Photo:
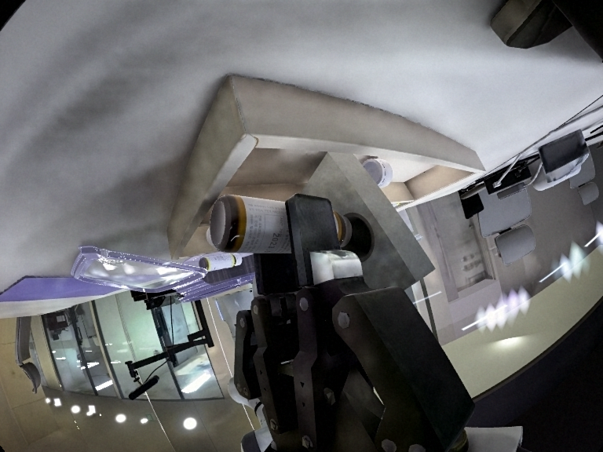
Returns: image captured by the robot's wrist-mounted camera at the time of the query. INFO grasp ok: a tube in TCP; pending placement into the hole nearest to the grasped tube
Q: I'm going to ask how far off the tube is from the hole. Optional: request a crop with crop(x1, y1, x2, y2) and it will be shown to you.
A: crop(190, 120, 460, 390)
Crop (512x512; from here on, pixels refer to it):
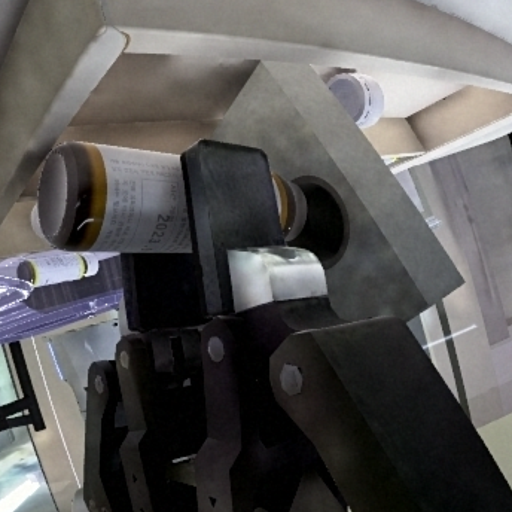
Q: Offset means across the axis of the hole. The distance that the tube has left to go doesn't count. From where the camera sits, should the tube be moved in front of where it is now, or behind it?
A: in front
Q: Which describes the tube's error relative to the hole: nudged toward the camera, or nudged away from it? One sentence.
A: It's nudged away from the camera.
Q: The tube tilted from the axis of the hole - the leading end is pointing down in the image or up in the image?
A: down
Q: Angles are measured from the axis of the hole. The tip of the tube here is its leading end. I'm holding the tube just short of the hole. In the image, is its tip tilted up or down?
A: Down
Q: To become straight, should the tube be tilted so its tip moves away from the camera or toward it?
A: It should be tilted so its tip moves toward the camera.
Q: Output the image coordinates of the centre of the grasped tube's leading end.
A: [284, 211]
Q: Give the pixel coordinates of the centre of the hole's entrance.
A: [310, 224]
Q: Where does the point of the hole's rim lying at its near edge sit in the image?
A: [342, 217]
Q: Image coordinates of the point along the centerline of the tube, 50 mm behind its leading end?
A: [136, 201]
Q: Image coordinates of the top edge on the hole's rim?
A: [300, 183]
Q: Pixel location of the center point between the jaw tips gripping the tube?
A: [187, 175]
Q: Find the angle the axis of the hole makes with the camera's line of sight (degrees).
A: 41°
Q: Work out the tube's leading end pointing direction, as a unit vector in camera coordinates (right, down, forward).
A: [0.78, 0.06, 0.62]
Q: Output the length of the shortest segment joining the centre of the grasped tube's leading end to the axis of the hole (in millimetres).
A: 6.9 mm
